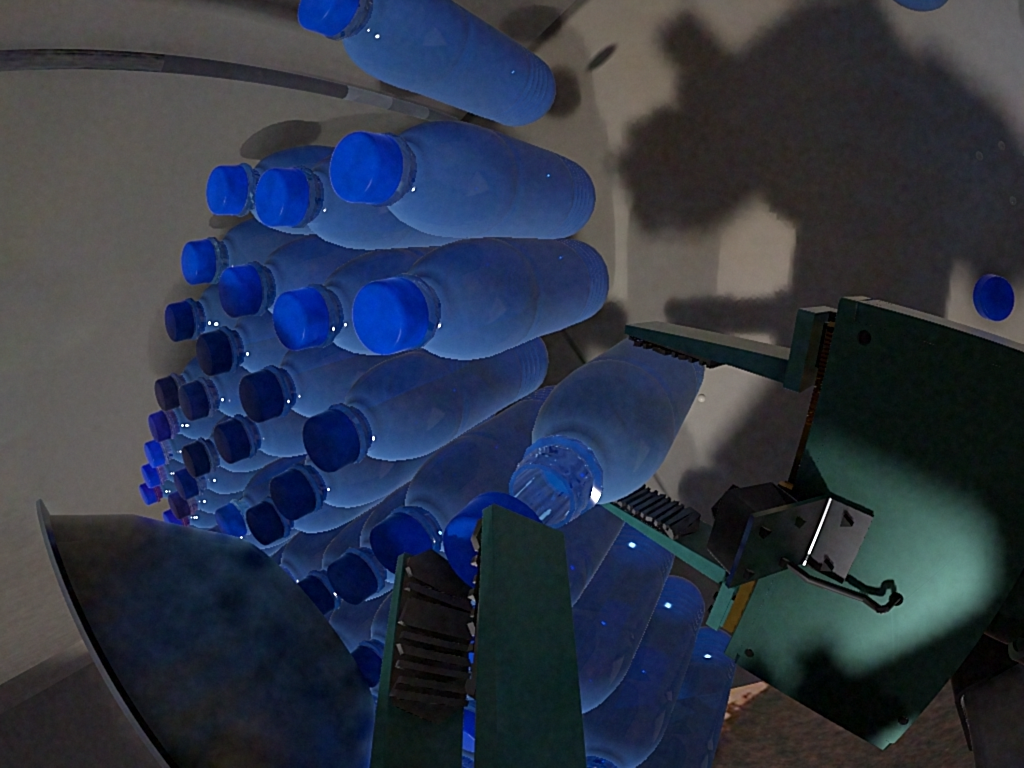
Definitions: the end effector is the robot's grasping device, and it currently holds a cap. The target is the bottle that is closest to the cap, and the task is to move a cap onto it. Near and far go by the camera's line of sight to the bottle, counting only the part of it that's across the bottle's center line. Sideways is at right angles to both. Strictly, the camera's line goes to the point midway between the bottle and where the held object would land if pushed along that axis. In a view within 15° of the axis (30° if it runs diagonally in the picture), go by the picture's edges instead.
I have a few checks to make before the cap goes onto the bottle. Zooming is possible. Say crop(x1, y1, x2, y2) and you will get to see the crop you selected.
crop(420, 430, 600, 610)
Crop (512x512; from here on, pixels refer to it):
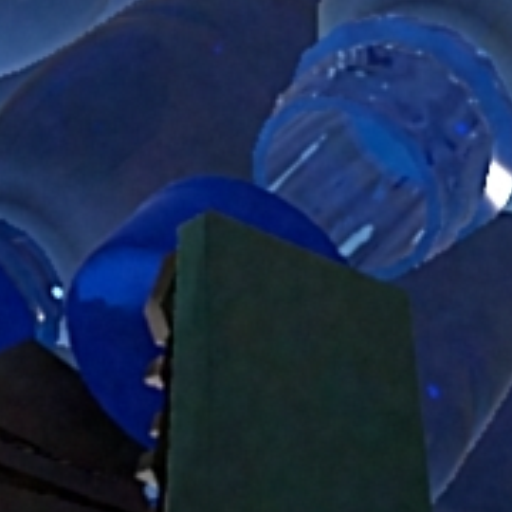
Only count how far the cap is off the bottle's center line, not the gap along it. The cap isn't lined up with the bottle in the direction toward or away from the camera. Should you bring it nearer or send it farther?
Nearer
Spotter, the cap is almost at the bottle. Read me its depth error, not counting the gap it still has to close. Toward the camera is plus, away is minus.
-3.5 mm
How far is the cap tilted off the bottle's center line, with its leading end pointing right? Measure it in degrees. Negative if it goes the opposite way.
0
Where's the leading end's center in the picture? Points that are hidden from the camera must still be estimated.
(244, 298)
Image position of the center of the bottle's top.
(343, 191)
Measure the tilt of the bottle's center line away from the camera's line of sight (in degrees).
39
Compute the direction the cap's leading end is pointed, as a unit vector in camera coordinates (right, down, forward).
[0.49, -0.27, 0.83]
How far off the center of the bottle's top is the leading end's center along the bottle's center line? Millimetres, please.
20.2 mm
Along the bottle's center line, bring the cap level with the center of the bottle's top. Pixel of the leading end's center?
(330, 211)
